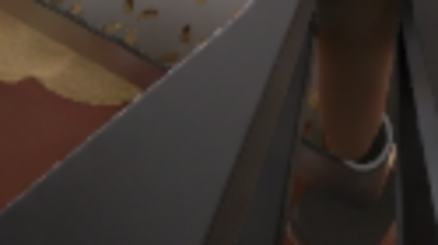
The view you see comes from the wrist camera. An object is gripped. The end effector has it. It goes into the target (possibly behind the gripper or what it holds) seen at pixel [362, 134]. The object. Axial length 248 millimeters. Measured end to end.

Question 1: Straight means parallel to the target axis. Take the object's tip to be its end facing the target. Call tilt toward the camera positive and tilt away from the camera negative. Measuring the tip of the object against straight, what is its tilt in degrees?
-5°

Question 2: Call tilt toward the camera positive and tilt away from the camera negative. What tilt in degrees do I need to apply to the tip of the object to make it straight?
+5°

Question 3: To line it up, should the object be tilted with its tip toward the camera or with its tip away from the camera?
Tilt it 5° with its tip toward the camera.

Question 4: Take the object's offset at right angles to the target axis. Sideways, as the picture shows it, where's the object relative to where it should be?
Too far left
